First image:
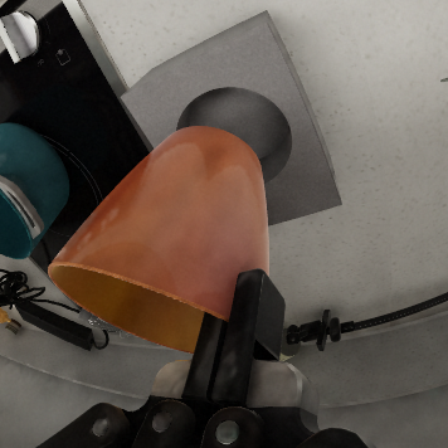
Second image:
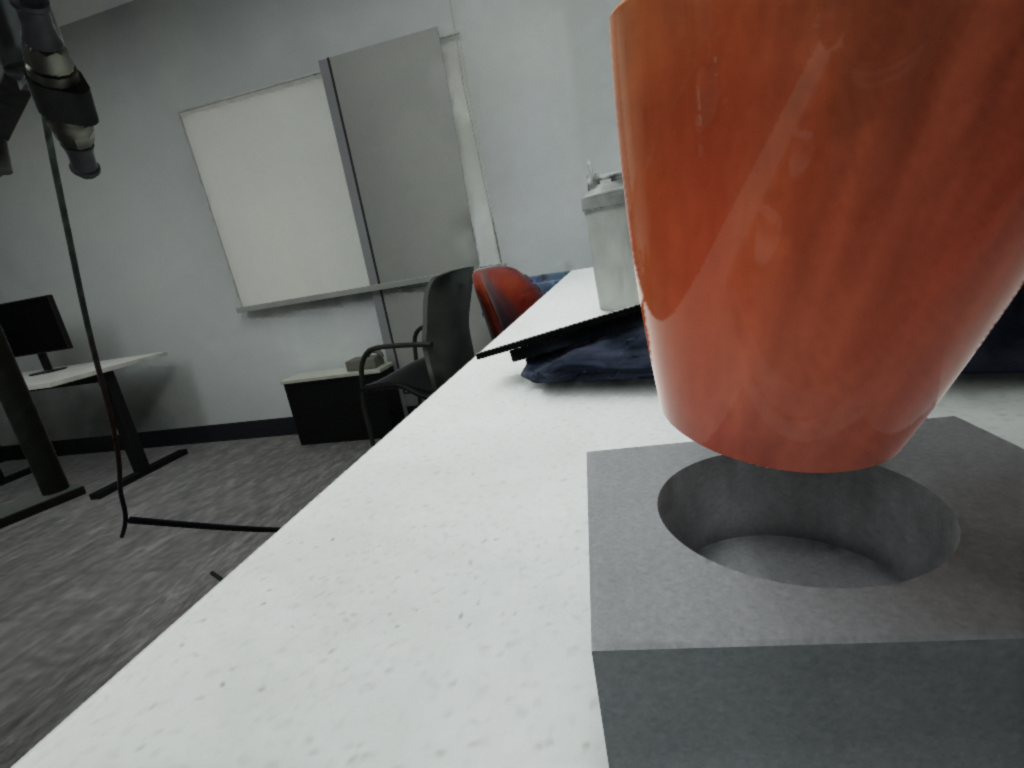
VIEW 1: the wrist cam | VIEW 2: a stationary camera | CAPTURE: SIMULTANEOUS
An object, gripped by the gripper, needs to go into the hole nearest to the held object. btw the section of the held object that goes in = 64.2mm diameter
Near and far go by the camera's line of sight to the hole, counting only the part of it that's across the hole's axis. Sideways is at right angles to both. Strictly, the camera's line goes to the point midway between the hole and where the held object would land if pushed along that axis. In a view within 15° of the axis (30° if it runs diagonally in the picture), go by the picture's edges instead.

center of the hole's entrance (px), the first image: (233, 143)
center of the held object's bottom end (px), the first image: (210, 166)
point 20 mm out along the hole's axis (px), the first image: (228, 162)
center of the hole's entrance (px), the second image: (789, 502)
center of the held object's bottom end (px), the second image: (770, 412)
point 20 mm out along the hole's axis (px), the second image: (787, 430)
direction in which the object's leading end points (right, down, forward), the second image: [0.05, 0.90, 0.43]
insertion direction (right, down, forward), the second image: [0.16, 0.95, 0.26]
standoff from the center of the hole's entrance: 27.5 mm
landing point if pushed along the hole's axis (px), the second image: (774, 516)
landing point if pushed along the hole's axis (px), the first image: (219, 138)
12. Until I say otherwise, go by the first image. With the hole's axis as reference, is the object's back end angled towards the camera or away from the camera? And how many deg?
away, 12.0°
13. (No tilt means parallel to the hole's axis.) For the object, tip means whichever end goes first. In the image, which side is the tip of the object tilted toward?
Right
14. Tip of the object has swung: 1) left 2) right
2
